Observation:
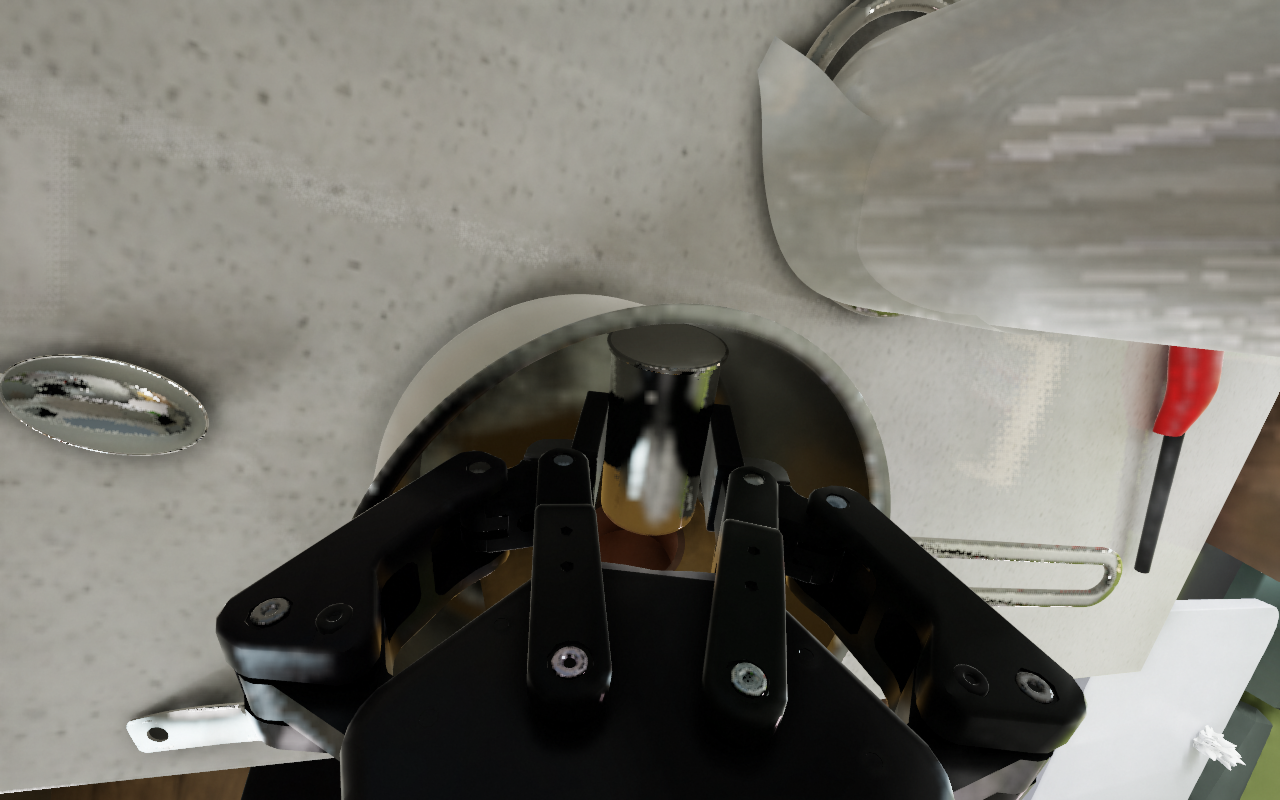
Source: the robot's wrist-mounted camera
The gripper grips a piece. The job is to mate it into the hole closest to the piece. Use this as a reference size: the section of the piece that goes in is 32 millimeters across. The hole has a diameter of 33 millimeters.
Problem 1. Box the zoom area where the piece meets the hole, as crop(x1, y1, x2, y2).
crop(450, 270, 860, 680)
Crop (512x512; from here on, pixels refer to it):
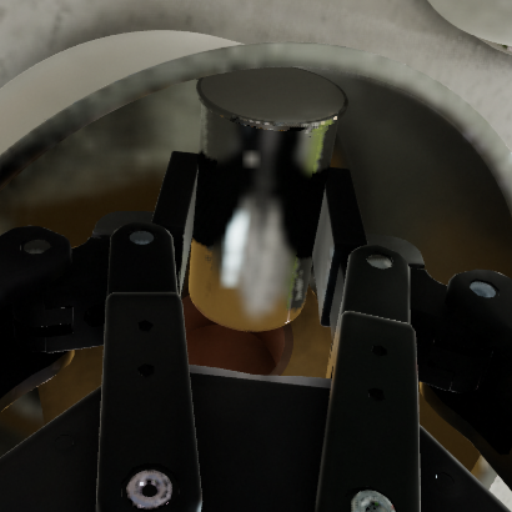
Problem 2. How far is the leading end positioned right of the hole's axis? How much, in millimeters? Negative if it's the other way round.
4.8
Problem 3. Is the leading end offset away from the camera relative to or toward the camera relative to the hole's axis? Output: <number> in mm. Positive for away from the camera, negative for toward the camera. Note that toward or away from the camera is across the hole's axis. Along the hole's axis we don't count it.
8.3
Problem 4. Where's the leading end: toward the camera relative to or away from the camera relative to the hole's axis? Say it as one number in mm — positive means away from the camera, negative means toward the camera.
8.3
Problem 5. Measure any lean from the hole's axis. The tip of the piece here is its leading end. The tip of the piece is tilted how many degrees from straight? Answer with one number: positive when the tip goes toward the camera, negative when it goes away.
+12°
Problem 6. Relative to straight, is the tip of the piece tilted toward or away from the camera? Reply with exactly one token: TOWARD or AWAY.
TOWARD
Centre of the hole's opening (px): (224, 334)
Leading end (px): (246, 292)
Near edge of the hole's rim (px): (217, 390)
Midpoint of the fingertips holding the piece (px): (257, 192)
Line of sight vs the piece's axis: 50°
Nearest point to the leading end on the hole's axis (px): (226, 315)
